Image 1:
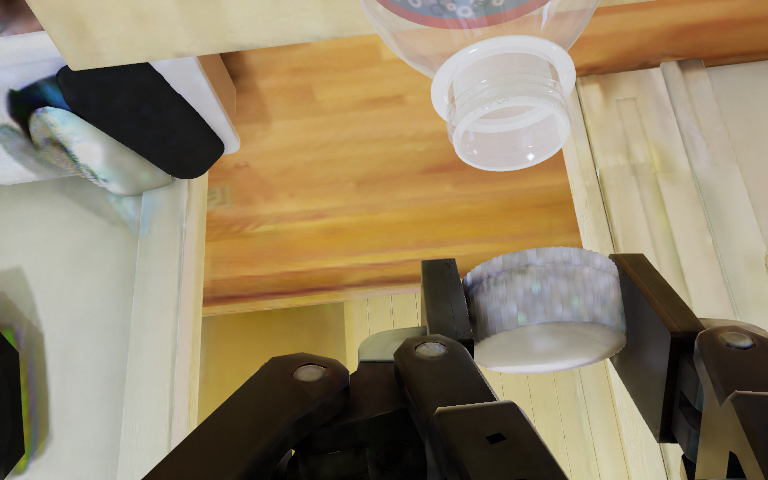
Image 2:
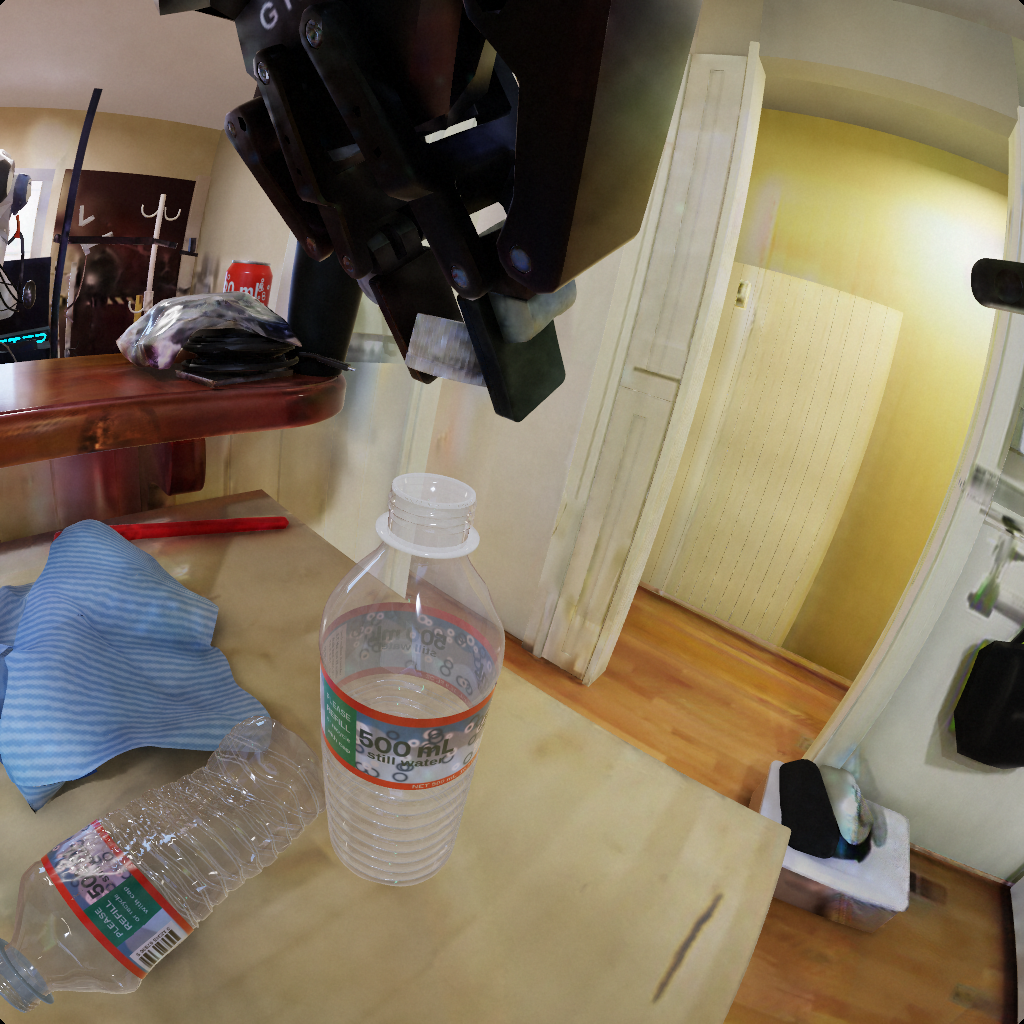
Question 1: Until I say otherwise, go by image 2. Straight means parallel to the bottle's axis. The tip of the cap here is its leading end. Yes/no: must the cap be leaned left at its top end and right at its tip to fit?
yes

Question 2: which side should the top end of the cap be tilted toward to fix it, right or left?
left

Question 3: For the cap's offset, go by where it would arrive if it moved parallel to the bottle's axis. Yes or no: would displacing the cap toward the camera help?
Yes
